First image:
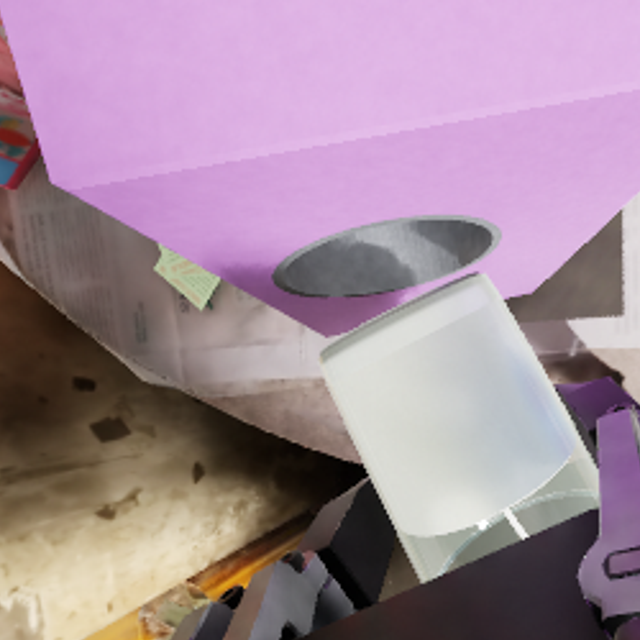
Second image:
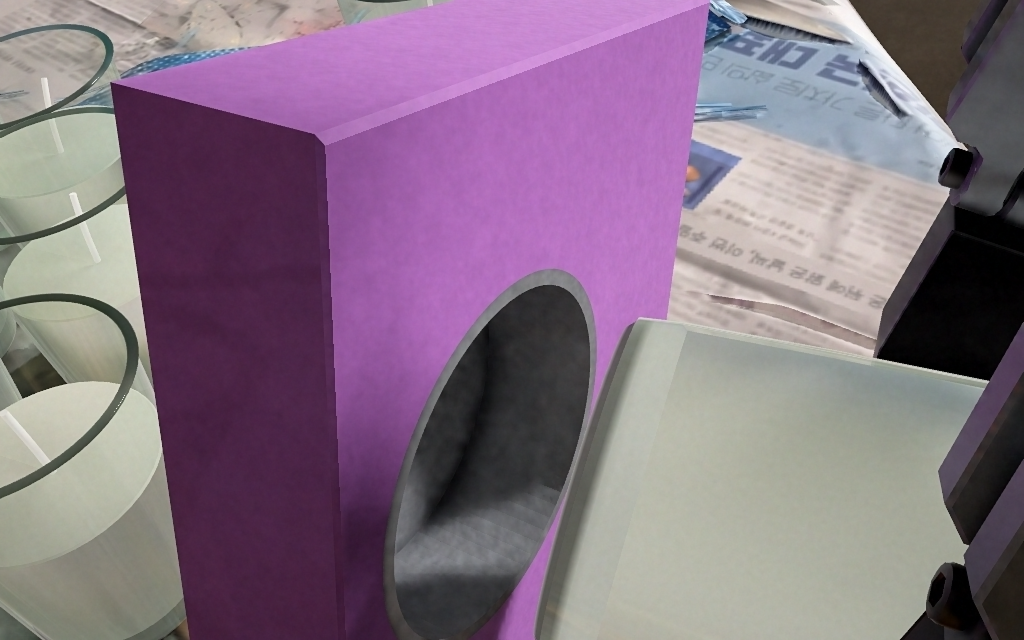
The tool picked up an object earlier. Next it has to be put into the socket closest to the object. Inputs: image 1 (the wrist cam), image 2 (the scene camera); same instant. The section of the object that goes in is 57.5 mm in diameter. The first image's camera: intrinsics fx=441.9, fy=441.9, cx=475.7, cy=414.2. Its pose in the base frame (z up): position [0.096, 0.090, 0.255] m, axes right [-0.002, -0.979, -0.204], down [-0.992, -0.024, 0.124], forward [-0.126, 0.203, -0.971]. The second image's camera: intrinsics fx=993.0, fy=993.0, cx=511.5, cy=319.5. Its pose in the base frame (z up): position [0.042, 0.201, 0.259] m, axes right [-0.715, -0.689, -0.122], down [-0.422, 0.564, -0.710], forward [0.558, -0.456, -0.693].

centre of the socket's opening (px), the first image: (392, 264)
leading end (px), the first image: (400, 312)
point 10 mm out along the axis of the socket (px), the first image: (400, 298)
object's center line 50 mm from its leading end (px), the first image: (478, 461)
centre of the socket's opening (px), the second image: (505, 462)
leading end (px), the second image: (583, 479)
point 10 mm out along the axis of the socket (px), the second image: (559, 483)
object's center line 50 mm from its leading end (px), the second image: (913, 583)
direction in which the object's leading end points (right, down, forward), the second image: [-0.94, -0.27, 0.18]
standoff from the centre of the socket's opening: 14.6 mm
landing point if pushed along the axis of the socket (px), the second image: (503, 447)
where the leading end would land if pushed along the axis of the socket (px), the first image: (387, 261)
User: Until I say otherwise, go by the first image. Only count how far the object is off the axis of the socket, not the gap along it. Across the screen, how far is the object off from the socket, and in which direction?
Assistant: 1.1 mm to the left
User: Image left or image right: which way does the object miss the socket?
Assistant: Image left
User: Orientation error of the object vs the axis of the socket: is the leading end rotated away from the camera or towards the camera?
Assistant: towards
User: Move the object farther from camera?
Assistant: Yes
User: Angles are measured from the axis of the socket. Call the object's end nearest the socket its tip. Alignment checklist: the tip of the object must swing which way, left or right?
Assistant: right
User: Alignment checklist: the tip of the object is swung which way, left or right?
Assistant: left
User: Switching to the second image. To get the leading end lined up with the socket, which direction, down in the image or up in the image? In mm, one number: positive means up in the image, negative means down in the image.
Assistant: -2.1
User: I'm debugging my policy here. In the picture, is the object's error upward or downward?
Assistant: Upward
